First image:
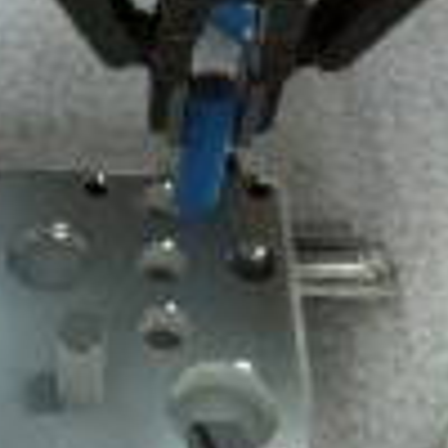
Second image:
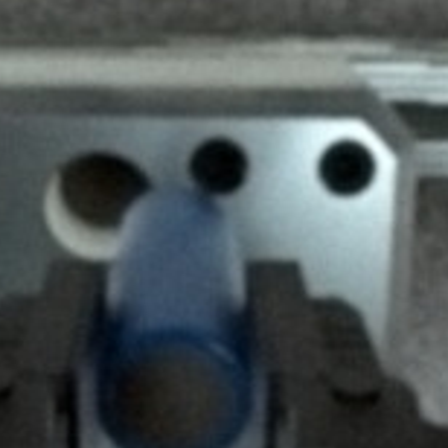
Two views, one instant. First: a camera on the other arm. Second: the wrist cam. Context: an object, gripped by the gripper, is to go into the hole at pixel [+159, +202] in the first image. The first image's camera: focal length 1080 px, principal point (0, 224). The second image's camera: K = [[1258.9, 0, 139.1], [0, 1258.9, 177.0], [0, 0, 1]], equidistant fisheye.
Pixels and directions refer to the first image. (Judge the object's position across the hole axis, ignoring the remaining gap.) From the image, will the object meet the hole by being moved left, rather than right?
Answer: Yes
